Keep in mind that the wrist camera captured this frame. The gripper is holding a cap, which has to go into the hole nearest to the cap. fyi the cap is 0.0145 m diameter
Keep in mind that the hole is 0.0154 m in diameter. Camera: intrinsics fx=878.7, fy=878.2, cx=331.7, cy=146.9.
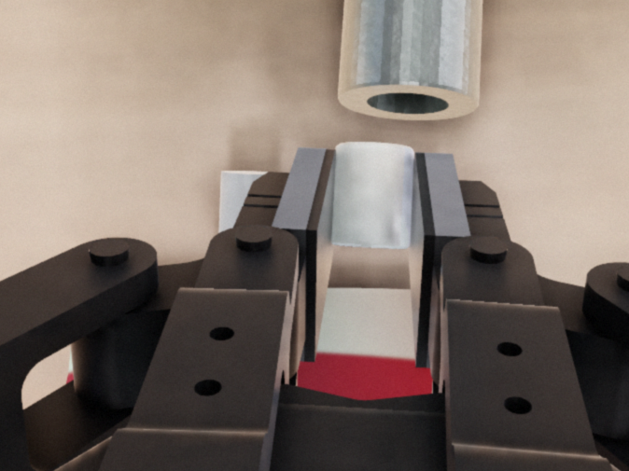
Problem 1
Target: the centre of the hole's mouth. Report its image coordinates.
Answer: [407, 103]
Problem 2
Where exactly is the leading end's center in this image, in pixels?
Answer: [374, 145]
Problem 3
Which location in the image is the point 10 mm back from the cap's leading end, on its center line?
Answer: [372, 199]
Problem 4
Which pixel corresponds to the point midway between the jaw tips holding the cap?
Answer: [372, 215]
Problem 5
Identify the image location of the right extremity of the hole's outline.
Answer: [448, 106]
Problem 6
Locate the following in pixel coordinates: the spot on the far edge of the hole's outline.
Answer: [406, 113]
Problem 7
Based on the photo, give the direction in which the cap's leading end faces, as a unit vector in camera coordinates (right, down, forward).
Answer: [0.05, -0.99, 0.09]
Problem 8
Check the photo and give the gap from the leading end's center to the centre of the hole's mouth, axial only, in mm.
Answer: 9
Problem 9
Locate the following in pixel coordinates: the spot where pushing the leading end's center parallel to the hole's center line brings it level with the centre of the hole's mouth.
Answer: [377, 98]
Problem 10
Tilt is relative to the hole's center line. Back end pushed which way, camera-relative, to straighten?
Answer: Toward the camera.
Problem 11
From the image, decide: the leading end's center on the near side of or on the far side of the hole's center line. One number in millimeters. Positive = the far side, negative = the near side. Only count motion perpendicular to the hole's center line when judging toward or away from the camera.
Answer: -3
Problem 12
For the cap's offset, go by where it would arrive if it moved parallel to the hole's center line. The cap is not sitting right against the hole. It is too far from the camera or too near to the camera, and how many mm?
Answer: Too near to the camera, by 3 mm.
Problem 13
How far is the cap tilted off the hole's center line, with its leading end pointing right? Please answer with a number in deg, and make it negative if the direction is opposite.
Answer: 0
